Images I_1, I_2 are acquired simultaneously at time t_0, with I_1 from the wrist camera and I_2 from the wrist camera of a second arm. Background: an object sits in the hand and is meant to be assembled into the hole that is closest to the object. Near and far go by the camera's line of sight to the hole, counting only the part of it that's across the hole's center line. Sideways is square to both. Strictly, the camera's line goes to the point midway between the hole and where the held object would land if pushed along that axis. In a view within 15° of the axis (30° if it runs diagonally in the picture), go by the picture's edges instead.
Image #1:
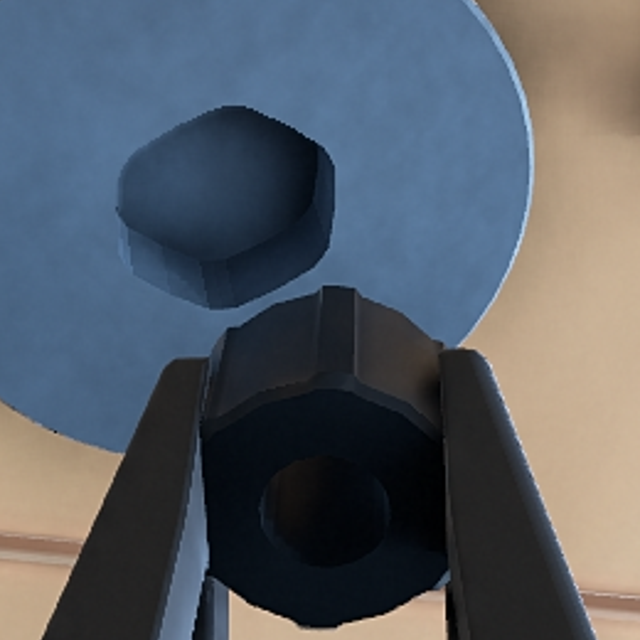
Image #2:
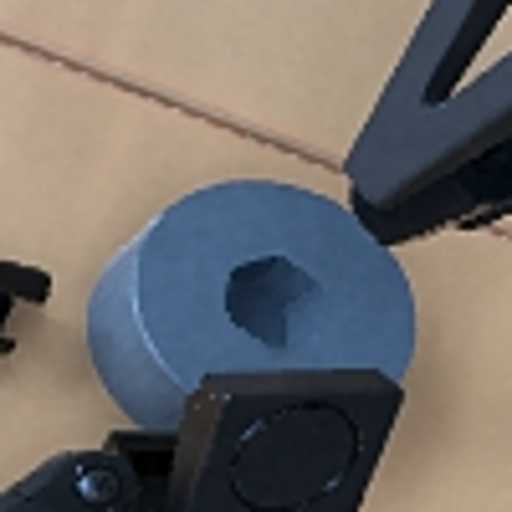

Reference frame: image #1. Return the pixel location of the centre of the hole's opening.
[227, 211]

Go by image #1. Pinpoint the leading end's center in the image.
[331, 399]

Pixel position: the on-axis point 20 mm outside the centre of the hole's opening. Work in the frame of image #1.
[255, 325]

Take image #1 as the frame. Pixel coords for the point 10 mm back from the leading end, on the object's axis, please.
[327, 467]

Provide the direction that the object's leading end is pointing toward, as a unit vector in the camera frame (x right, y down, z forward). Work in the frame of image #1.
[0.03, -0.35, 0.94]

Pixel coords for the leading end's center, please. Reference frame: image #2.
[387, 197]

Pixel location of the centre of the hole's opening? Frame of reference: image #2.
[275, 301]

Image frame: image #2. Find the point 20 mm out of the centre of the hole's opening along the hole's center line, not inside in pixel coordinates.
[359, 240]

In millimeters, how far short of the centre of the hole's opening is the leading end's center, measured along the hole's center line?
30.9 mm

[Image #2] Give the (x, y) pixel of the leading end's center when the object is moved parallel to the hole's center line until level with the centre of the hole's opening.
[254, 296]

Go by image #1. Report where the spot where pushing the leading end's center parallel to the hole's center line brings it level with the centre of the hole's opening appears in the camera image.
[274, 211]

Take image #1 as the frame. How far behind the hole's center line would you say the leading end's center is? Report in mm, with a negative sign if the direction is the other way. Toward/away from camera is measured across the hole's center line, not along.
+1.4

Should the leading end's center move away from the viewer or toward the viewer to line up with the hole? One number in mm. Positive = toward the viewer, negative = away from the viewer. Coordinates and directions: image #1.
+1.4

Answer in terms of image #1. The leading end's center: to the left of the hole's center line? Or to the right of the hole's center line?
right

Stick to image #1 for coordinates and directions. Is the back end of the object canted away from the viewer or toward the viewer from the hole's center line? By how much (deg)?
10° toward

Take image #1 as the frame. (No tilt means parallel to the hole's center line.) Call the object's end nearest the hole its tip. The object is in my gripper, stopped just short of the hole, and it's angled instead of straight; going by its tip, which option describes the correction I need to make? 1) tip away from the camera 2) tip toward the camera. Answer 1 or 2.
2

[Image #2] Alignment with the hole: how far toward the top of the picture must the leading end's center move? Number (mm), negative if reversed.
-3.7

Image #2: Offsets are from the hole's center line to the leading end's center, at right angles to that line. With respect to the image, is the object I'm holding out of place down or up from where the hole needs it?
up
